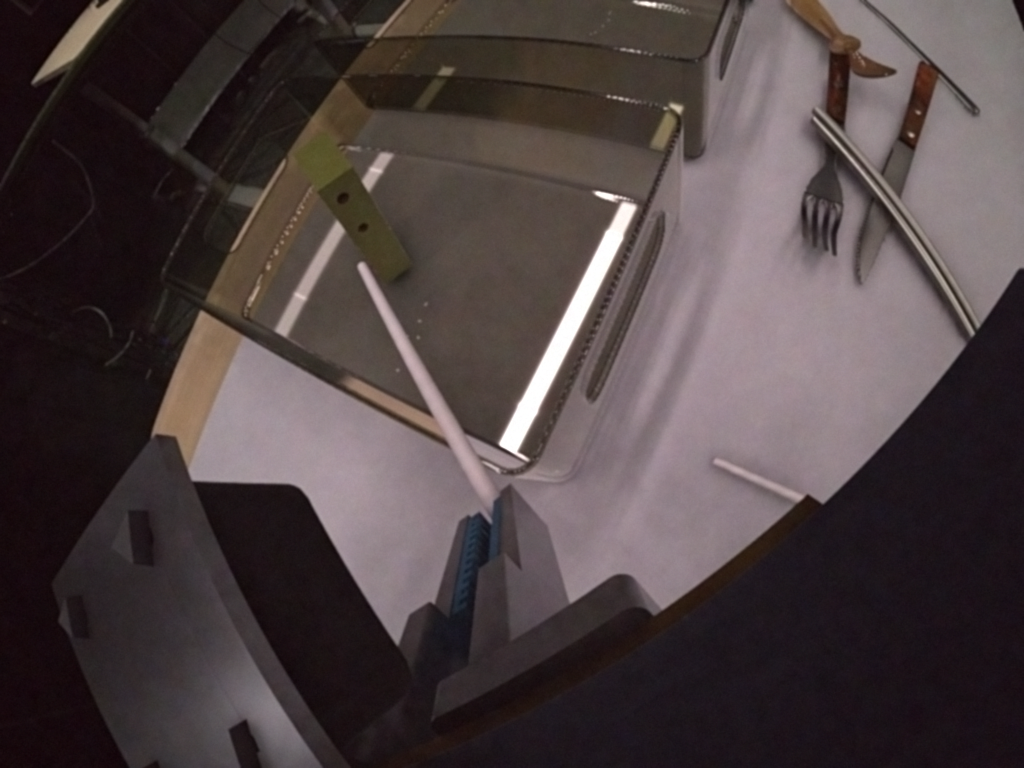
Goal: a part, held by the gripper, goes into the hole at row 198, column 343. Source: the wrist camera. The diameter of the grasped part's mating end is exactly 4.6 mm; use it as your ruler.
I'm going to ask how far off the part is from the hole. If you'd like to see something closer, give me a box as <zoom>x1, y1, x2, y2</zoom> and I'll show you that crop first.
<zoom>260, 170, 410, 320</zoom>
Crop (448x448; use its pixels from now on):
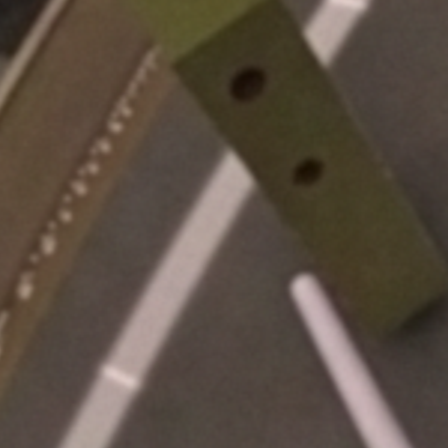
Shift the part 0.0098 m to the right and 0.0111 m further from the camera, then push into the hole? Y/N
No. That move goes the wrong way. Swing the part's tail end 3° to the right and 10° further from the camera, pivoting on its leading end. Move the part 0.0098 m to the right and 0.0111 m nearer to the camera. Then slide it straight in.
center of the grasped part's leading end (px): (303, 283)
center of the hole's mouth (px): (248, 84)
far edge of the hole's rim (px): (256, 97)
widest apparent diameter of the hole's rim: 43 px
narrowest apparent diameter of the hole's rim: 31 px
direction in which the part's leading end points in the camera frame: [-0.49, -0.71, 0.51]
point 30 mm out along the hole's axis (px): (324, 193)
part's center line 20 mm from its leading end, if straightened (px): (360, 371)
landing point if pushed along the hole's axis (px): (225, 163)
